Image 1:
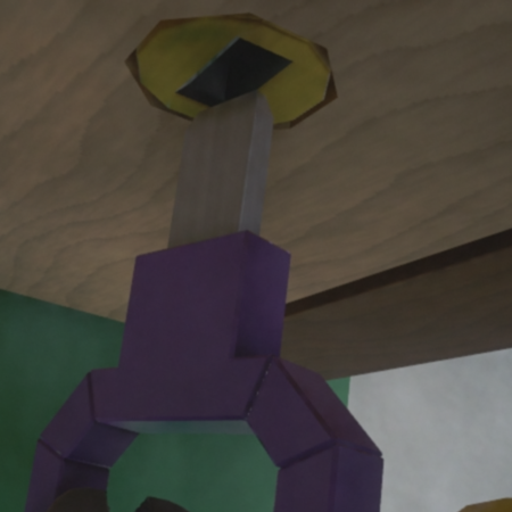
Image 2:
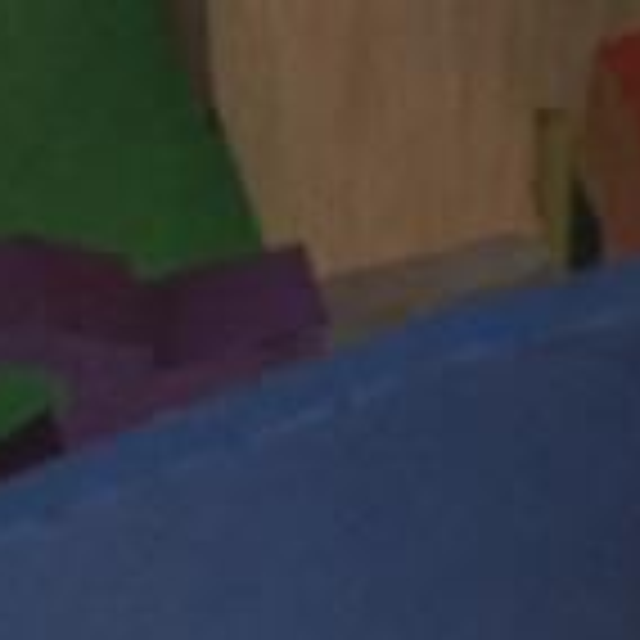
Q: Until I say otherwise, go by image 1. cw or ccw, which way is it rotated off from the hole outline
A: cw
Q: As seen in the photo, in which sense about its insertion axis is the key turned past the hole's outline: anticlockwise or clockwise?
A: clockwise
